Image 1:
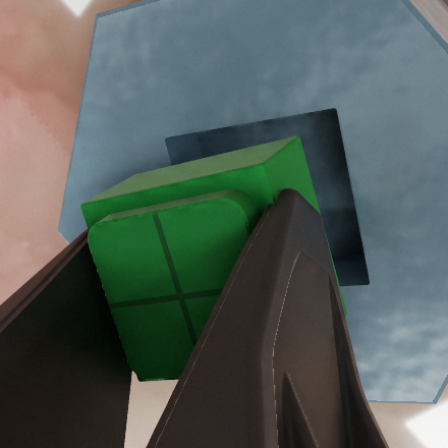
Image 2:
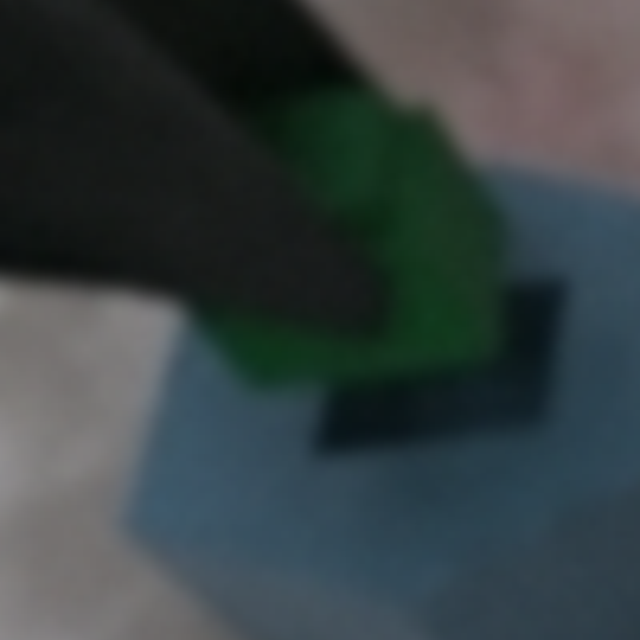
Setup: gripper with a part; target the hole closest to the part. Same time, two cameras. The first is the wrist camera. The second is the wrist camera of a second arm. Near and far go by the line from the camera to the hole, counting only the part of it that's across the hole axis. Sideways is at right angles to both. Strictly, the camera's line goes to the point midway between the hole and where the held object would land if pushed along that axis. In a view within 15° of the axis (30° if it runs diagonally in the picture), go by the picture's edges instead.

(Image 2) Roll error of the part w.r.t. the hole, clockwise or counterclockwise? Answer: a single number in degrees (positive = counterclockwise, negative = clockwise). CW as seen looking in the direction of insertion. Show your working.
Across its leading end, its midline runs from [263, 318] to [503, 285]
Matched to the hole, that would run from [264, 313] to [502, 291]
So it's rolled about 4° counterclockwise
So: 4

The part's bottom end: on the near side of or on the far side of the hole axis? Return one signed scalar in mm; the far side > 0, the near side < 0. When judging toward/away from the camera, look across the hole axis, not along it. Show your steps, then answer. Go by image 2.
Image 2: leading end at [384, 302], hole at [443, 364]
Image 1: leading end at [236, 242], hole at [264, 209]
Let g be the gap along the axis, d the offset away from image 2's camera, and s the offset to the right in image 2
s ≈ -0.5 mm
In image 2 it looks 10.1 mm out along the axis: 0.84 g + 0.55 d = 10.1
In image 1 it looks 7.5 mm out along the axis: 0.45 g + 0.88 d - 0.14 s = 7.5
Solving: g = 9.8 mm, d = 3.4 mm
So: 3.4

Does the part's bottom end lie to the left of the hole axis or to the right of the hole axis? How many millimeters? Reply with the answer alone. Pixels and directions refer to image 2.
left, 0.5 mm

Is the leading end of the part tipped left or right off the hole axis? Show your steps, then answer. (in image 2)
Leading end at [384, 302]
10 mm back along its center line: [340, 244]
If it were straight, that would be at [335, 245]
The difference has a component of 3.9 px right
At about 7.69 px/mm, that's 3.9 / 7.69 = 0.5 mm
Its back end leans asin(0.5 / 10) = 3° that way, so its leading end points left
So: left
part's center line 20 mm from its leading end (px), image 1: [192, 286]
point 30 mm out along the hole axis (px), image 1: [206, 279]
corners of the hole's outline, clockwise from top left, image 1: [164, 137], [336, 107], [370, 284], [204, 293]
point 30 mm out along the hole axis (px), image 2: [296, 194]
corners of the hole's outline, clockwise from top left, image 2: [345, 305], [571, 273], [544, 425], [308, 460]
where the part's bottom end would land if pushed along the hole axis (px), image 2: [429, 354]
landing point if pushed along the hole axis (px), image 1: [253, 222]

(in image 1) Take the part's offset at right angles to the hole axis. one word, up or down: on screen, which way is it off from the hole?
down

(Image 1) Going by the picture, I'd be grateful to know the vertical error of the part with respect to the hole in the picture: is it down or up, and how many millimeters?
Down, 3.0 mm
